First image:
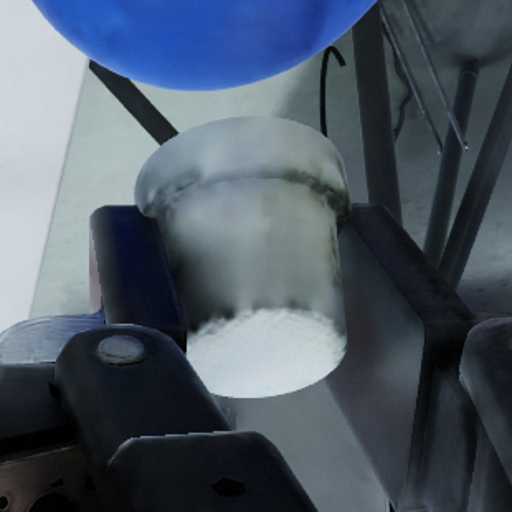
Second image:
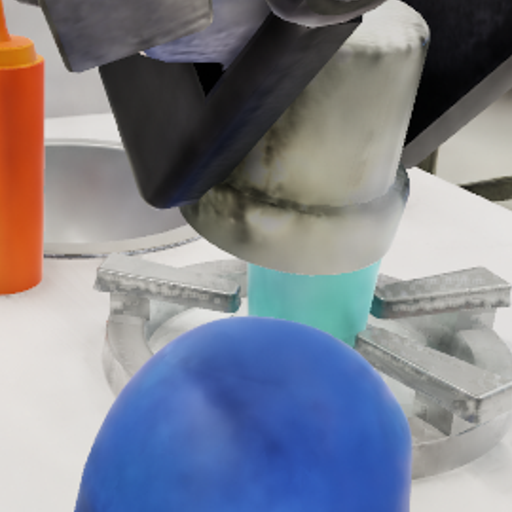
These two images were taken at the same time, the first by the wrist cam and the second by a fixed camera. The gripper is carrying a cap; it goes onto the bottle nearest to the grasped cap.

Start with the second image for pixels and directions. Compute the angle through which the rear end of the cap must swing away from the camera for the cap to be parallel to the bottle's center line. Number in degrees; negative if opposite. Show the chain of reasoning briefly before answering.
If it were straight, the cap would be seen about 70° from end-on
It's seen about 59° from end-on
Its rear end leans 70 - 59 = 11° towards the camera, so its leading end points away from the camera
Answer: 11
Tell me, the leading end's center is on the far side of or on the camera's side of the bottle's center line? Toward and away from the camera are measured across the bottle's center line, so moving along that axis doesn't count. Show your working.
The second image: leading end at (283, 211), bottle at (258, 341)
The first image: leading end at (238, 183), bottle at (232, 64)
Let g be the gap along the axis, d the offset away from the second image's camera, and s the offset to the right in the second image
s ≈ 1.4 mm
In the second image it looks 15.3 mm out along the axis: 0.89 g + 0.46 d = 15.3
In the first image it looks -0.3 mm across the axis (right is positive): -0.75 d - 0.67 s = -0.3
Solving: g = 17.6 mm, d = -0.9 mm
Answer: Camera's side
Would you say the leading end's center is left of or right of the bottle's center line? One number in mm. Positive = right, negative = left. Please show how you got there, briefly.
Leading end at (283, 211), bottle at (258, 341)
Gap along the axis ≈ 17.6 mm
Pushed straight on, it lands at (269, 346)
Its miss has a component of 11.5 px right
Scale that way ≈ 8.27 px/mm
Offset = 11.5 / 8.27 = 1.4 mm
Answer: 1.4
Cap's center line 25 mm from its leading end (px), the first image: (260, 358)
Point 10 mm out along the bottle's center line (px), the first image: (237, 134)
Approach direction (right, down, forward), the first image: [0.00, -0.94, 0.35]
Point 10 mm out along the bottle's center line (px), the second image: (265, 267)
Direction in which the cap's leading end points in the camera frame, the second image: [-0.11, 0.82, 0.56]
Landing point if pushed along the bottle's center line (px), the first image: (229, 58)
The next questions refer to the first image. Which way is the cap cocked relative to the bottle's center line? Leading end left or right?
Left
